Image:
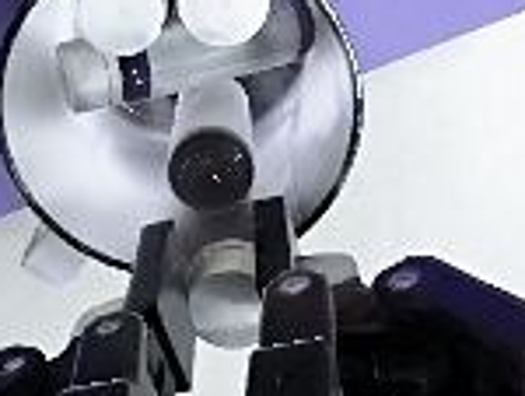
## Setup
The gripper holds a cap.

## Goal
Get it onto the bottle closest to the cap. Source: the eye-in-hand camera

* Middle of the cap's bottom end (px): (232, 279)
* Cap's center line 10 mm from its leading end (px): (232, 303)
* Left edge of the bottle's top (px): (179, 187)
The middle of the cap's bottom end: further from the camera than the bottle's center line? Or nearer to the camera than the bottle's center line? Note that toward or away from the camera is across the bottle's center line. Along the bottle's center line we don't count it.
Further
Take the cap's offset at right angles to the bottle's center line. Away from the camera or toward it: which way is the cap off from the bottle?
away
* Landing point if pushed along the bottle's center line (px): (231, 222)
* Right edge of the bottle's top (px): (241, 187)
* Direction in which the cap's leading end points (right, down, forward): [0.03, -0.42, 0.91]
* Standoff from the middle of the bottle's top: 29.4 mm
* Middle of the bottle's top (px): (210, 187)
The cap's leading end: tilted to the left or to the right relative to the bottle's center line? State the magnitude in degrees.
Right, 1 degree
